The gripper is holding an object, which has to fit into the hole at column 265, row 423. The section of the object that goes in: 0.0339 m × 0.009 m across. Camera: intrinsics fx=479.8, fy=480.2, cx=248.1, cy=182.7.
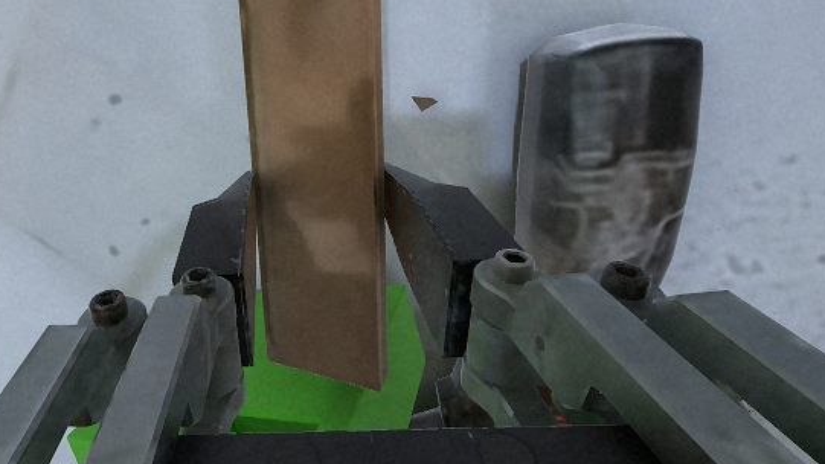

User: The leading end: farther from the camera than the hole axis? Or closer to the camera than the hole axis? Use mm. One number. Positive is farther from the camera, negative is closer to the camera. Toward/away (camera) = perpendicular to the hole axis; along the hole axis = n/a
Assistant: -7.3

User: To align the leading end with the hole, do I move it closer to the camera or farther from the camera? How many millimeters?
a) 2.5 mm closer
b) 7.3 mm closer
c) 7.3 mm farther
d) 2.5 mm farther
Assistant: c

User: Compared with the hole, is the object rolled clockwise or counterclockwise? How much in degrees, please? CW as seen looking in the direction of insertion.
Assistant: 0 degrees

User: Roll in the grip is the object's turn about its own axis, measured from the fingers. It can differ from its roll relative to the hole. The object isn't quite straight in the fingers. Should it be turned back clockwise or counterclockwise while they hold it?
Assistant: It should be turned back counterclockwise, 26 degrees.

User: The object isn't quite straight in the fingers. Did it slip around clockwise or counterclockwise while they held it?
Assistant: It slipped around clockwise, 26 degrees.

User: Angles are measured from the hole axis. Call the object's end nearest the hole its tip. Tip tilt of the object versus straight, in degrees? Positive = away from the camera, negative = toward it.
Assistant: +3°

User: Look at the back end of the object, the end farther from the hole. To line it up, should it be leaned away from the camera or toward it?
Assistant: Away

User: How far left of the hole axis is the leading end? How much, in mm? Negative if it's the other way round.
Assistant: -22.1

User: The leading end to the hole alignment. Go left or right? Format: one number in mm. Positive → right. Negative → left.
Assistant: -22.1

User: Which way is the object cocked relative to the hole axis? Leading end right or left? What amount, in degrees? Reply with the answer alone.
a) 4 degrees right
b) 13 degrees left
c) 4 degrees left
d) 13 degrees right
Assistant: b

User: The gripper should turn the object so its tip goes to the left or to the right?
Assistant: So the tip goes to the right.
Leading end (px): (325, 369)
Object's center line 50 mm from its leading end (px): (317, 202)
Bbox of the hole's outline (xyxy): [212, 407, 322, 443]
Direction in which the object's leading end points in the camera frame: [0.08, 0.97, 0.21]
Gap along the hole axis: 15.2 mm
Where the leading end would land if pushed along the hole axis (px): (339, 414)
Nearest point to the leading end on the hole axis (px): (250, 381)
